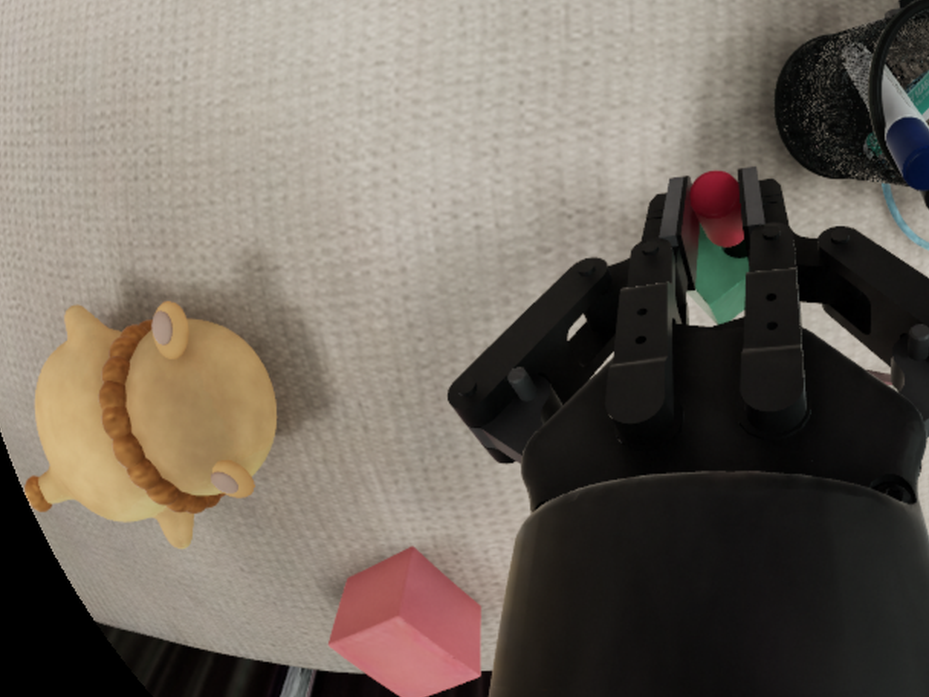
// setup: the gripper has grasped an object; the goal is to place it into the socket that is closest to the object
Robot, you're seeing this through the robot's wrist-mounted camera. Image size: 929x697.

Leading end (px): (727, 226)
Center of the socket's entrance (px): (740, 237)
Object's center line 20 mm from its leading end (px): (720, 208)
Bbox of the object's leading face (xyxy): [705, 206, 749, 248]
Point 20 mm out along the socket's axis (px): (735, 216)
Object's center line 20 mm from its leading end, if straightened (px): (721, 204)
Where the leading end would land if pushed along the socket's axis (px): (730, 240)

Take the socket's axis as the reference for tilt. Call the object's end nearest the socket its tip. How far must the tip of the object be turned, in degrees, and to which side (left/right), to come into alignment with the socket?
2 degrees, left

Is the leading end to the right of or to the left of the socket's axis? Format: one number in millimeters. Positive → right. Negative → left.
-4

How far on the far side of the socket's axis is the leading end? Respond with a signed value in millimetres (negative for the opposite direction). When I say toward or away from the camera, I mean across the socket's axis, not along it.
0

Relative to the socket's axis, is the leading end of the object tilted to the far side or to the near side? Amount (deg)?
Far side, 4°

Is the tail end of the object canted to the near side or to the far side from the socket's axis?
Near side
